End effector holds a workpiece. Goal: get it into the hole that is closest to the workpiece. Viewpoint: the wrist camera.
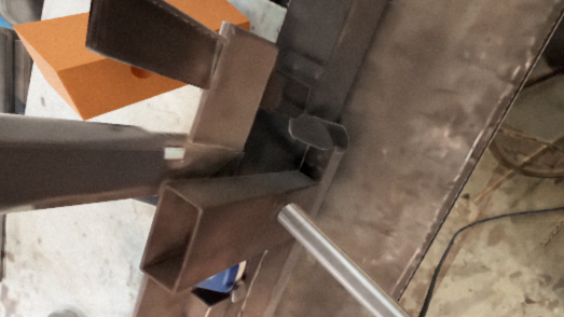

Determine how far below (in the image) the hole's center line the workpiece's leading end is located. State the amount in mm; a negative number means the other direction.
2.5
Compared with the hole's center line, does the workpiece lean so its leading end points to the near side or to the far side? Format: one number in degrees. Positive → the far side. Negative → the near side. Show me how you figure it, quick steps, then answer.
If it were straight, the workpiece would be seen about 70° from end-on
It's seen about 59° from end-on
Its back end leans 70 - 59 = 11° to the near side, so its leading end points to the far side
Answer: 11
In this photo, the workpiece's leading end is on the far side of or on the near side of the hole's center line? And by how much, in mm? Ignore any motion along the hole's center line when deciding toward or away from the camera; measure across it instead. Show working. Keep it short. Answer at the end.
Leading end at (286, 212), hole at (144, 67)
Gap along the axis ≈ 140.1 mm
Pushed straight in, it lands at (146, 75)
Its miss has a component of 8.1 px to the far side
Scale that way ≈ 1.38 px/mm
Offset = 8.1 / 1.38 = 5.9 mm
Answer: far side, 5.9 mm
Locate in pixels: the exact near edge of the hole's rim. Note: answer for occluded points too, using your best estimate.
(135, 58)
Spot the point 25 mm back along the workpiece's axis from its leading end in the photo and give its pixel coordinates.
(313, 237)
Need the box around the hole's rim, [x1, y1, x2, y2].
[130, 55, 156, 78]
